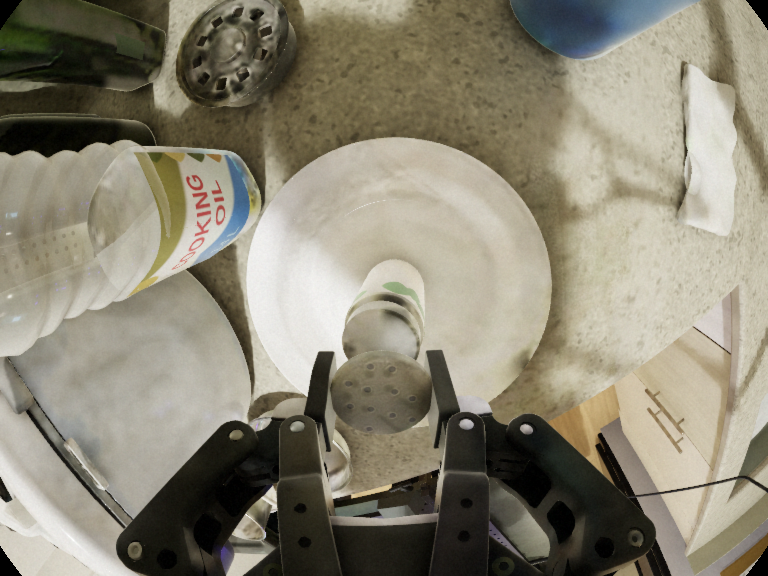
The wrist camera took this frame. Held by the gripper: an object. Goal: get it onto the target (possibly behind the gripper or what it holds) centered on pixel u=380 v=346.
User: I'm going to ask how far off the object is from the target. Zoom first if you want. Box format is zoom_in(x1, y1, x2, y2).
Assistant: zoom_in(290, 210, 540, 460)
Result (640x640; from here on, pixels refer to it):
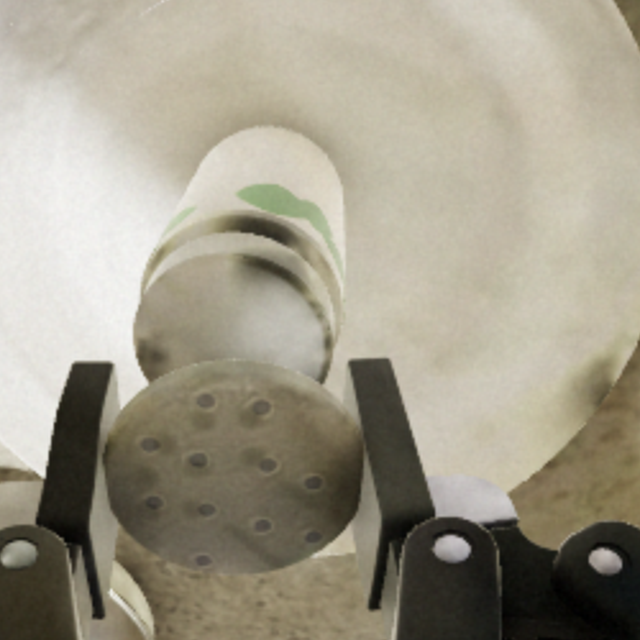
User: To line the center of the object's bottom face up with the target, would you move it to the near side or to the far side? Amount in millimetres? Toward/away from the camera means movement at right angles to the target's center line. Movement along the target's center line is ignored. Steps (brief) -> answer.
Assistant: Leading end at [234, 466], target at [230, 348]
Gap along the axis ≈ 44.3 mm
Pushed straight on, it lands at [260, 329]
Its miss has a component of 24.9 px to the near side
Scale that way ≈ 4.38 px/mm
Offset = 24.9 / 4.38 = 5.7 mm
=> 5.7 mm to the far side
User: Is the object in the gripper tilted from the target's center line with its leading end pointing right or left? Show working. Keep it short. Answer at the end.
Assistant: Leading end at [234, 466]
10 mm back along its center line: [235, 510]
If it were straight, that would be at [226, 508]
The difference has a component of 9.0 px right
At about 7.17 px/mm, that's 9.0 / 7.17 = 1.3 mm
Its rear end leans asin(1.3 / 10) = 7° that way, so its leading end points left
=> Left
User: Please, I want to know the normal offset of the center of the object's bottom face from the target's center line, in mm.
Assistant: 7.6
